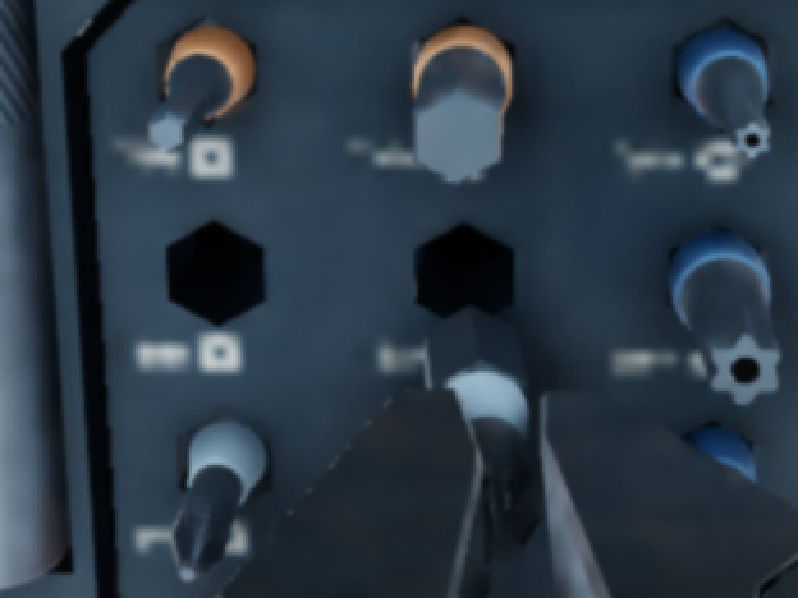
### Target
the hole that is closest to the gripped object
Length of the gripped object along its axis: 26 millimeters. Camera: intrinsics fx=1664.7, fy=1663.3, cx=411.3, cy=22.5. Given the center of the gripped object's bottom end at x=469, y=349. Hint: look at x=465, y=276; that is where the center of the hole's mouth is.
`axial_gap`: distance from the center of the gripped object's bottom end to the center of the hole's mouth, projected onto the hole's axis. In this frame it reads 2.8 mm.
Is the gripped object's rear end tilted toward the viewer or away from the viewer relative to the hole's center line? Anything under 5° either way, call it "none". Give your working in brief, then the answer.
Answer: If it were straight, the gripped object would be seen about 25° from end-on
It's seen about 26° from end-on
Its rear end leans 26 - 25 = 1° away from the viewer, so its leading end points toward the viewer
Answer: none
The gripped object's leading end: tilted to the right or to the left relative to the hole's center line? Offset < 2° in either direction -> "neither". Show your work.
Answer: Leading end at x=469, y=349
20 mm back along its center line: x=495, y=496
If it were straight, that would be at x=460, y=494
The difference has a component of 34.9 px to the right
At about 17.04 px/mm, that's 34.9 / 17.04 = 2.0 mm
Its rear end leans asin(2.0 / 20) = 6° that way, so its leading end points to the left
Answer: left
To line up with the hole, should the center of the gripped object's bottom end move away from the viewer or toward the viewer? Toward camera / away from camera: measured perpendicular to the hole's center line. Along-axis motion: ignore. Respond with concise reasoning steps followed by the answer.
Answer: Leading end at x=469, y=349, hole at x=465, y=276
Gap along the axis ≈ 2.8 mm
Pushed straight in, it lands at x=470, y=332
Its miss has a component of 56.1 px away from the viewer
Scale that way ≈ 12.96 px/mm
Offset = 56.1 / 12.96 = 4.3 mm
Answer: toward
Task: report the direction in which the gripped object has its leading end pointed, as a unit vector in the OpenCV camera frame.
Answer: [-0.04, -0.24, 0.97]
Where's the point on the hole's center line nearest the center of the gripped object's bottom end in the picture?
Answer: x=463, y=291
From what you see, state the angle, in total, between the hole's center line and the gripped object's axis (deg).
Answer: 6°
